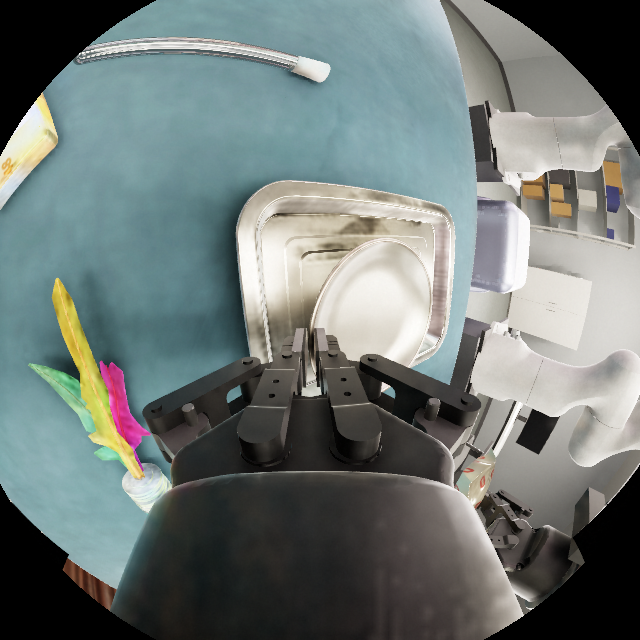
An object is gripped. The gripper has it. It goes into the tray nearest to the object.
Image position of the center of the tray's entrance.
(387, 296)
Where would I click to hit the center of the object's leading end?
(372, 320)
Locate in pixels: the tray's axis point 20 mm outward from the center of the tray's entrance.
(405, 301)
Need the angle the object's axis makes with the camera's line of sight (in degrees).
47 degrees
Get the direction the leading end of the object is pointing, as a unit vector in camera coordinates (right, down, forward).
[-0.52, -0.27, 0.81]
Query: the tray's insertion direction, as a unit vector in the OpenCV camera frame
[-0.53, -0.26, 0.80]
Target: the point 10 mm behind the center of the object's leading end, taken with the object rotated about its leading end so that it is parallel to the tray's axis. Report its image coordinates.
(380, 323)
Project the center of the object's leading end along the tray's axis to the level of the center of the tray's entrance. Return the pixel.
(368, 319)
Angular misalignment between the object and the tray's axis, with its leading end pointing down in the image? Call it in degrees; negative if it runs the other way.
-1
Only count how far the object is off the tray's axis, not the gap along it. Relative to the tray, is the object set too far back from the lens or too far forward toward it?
Too far forward toward the lens, 14.3 mm.
